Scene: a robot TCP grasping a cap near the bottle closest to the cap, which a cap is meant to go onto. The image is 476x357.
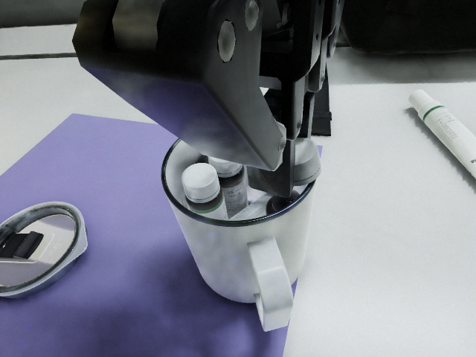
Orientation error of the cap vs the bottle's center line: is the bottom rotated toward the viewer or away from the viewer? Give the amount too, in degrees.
2.8 degrees toward

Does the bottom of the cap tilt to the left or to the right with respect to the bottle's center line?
right

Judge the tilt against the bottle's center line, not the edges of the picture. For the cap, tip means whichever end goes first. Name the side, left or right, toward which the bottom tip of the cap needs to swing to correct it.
left
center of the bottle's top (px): (286, 198)
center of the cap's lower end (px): (299, 171)
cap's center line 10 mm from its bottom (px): (295, 155)
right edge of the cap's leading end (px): (322, 168)
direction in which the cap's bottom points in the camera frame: [0.33, 0.70, 0.63]
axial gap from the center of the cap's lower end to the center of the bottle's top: 22.3 mm
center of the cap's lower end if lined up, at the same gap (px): (287, 171)
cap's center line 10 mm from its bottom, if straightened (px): (301, 156)
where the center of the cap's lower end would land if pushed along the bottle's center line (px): (297, 198)
